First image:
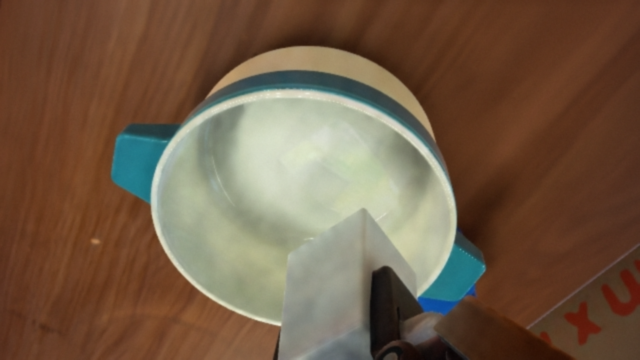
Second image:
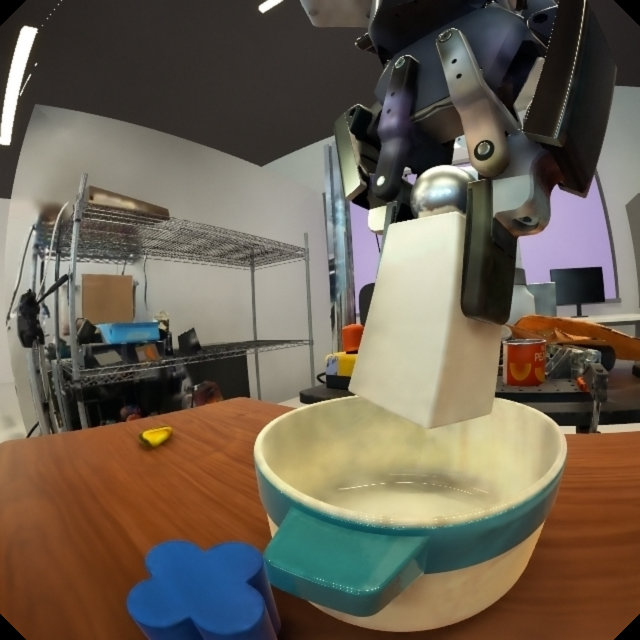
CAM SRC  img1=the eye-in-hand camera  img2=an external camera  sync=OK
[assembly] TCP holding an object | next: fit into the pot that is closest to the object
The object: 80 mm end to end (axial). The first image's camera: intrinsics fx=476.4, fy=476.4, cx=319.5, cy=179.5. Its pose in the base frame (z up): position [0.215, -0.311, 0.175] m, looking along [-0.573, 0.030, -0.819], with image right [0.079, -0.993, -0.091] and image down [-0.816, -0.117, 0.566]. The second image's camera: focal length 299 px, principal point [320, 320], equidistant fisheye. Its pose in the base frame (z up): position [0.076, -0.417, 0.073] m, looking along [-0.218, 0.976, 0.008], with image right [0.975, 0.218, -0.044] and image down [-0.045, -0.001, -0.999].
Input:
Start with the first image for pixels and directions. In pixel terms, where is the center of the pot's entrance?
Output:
[299, 232]
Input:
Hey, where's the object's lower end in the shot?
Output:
[352, 264]
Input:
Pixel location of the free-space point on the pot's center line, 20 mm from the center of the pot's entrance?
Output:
[293, 267]
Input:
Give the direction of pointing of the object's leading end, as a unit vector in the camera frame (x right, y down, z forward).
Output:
[0.07, -0.39, 0.92]
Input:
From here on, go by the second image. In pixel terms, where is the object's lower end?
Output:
[421, 404]
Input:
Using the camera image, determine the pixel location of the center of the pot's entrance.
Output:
[410, 427]
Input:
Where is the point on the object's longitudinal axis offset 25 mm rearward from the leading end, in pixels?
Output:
[435, 328]
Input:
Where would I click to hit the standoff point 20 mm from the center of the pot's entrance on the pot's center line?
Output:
[411, 379]
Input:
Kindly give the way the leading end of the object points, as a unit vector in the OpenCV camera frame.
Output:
[-0.15, 0.99, 0.03]
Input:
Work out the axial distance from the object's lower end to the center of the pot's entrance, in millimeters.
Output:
16 mm
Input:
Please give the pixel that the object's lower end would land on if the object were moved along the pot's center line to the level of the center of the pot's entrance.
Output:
[419, 449]
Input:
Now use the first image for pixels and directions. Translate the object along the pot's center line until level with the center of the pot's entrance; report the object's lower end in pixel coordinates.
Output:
[353, 236]
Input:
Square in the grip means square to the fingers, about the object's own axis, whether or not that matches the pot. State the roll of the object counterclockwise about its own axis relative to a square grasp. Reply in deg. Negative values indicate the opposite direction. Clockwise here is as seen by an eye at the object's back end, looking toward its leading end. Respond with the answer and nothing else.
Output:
-1
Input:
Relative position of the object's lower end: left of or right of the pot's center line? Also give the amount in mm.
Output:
Right, 22 mm
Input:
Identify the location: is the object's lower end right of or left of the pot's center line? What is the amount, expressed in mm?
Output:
Right, 22 mm
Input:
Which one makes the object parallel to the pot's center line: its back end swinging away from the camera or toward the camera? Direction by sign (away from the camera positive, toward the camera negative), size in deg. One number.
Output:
11
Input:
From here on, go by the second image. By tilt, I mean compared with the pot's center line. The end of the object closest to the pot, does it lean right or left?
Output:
It leans left.
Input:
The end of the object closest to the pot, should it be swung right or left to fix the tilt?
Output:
It should be swung right.
